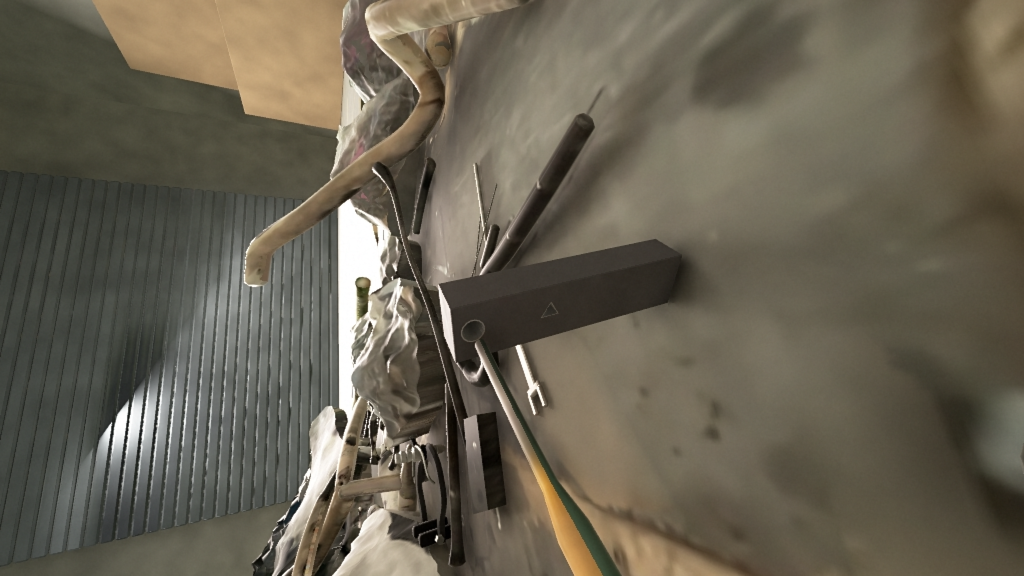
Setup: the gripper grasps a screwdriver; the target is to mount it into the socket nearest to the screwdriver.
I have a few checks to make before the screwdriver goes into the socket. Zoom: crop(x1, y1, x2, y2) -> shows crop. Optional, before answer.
crop(430, 290, 530, 390)
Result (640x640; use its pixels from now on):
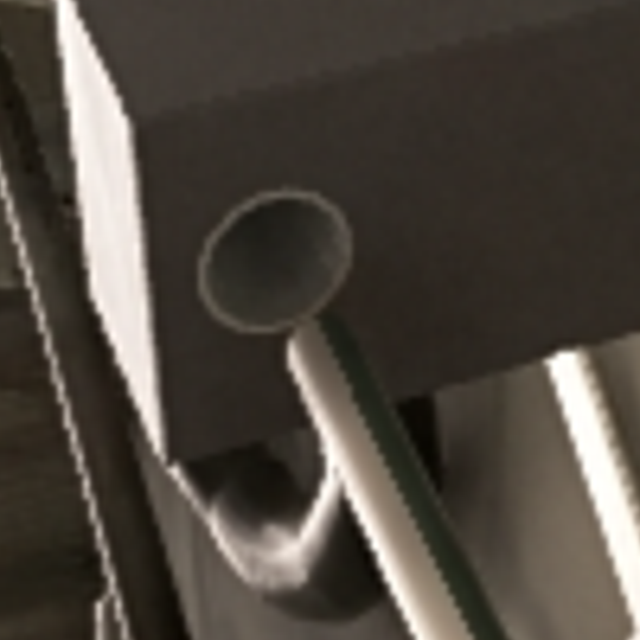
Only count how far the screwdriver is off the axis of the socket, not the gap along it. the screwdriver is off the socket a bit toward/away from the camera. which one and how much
away, 4.4 mm
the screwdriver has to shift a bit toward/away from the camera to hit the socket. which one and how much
toward, 4.4 mm
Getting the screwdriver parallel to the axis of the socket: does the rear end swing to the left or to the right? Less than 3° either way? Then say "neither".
neither
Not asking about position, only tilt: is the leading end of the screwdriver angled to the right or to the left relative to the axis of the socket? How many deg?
0.3° left
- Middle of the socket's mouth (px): x=275, y=262
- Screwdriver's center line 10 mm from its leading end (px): x=382, y=463
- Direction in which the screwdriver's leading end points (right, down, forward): [-0.40, -0.51, 0.76]
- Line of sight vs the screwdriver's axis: 45.0°
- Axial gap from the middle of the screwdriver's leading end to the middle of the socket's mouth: 2.5 mm
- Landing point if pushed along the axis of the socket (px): x=304, y=313
